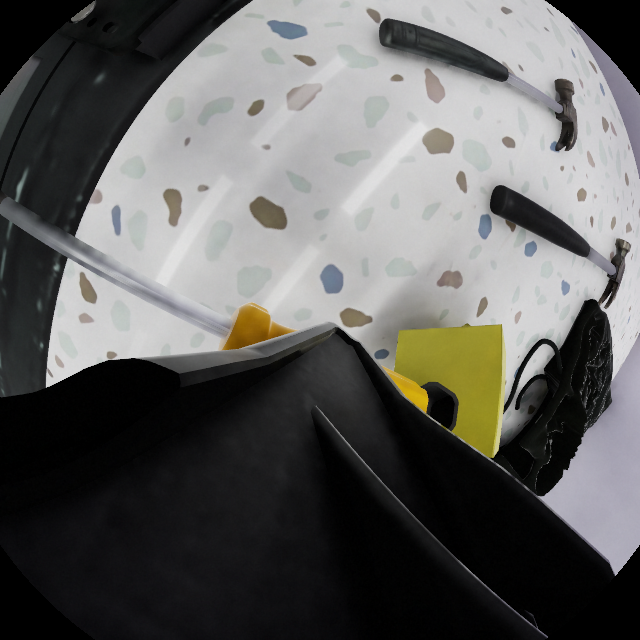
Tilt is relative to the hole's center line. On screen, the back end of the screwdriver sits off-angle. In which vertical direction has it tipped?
Up
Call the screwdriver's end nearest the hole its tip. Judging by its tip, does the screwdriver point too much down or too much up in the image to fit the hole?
down
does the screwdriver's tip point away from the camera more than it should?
no
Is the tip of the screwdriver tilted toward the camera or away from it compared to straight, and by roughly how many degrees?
Toward the camera, 18°
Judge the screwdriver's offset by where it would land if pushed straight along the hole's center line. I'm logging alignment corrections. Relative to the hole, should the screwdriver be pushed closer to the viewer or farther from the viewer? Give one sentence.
It should be pushed closer to the viewer.
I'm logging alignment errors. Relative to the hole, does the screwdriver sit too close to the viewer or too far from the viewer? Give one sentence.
It sits too far from the viewer.
